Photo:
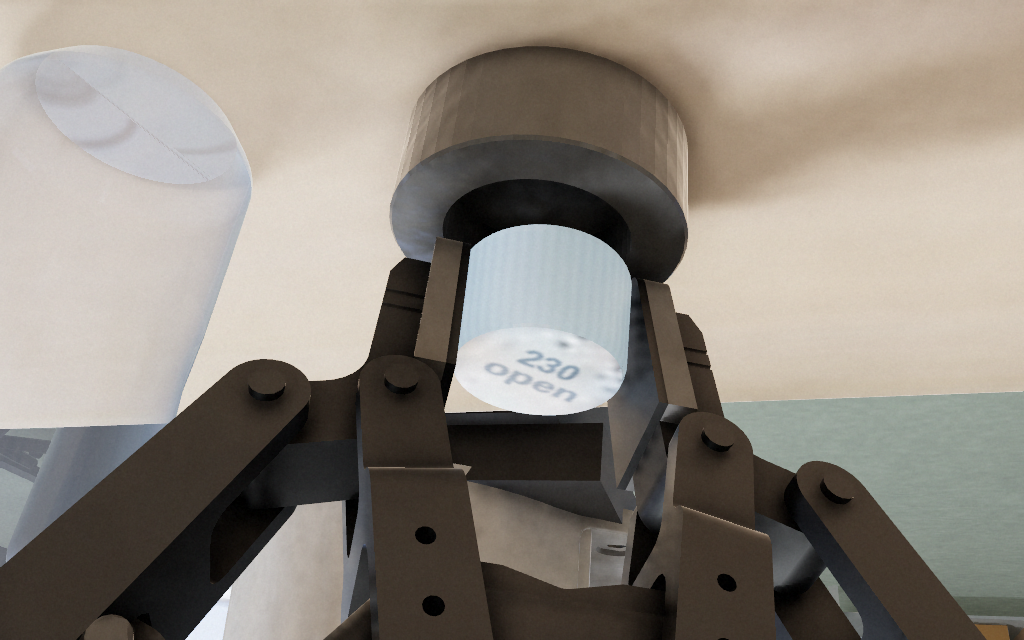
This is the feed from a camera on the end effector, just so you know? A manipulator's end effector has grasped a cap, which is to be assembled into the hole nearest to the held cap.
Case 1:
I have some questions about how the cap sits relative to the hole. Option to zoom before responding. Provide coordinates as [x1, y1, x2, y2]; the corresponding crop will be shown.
[380, 100, 780, 500]
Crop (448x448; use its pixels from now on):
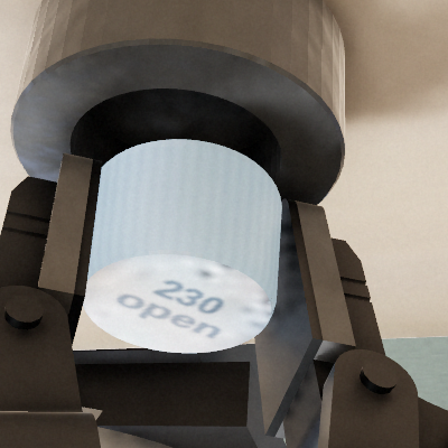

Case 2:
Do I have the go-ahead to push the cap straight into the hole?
Not yet. Swing the cap's back end 4° away from the camera, pivoting on its leading end. Move the cap 0.003 m left and 0.008 m toward the camera. Then guide it straight in.
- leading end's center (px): (185, 200)
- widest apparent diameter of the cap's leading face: 192 px
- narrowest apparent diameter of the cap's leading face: 116 px
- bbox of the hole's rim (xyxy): [70, 88, 281, 215]
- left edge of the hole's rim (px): (70, 147)
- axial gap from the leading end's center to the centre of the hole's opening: 0.003 m
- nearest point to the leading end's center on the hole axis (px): (173, 172)
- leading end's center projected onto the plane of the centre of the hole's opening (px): (186, 186)
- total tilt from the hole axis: 4°
